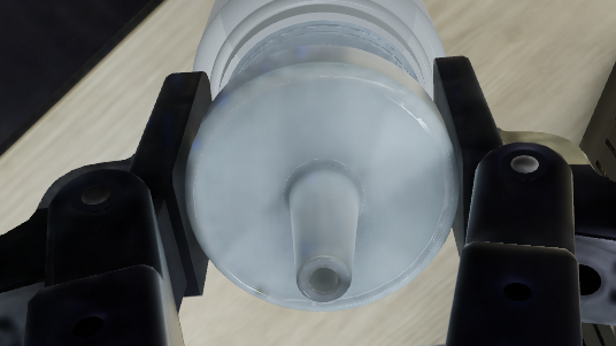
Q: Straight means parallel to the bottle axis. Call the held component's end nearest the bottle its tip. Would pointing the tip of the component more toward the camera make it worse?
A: No
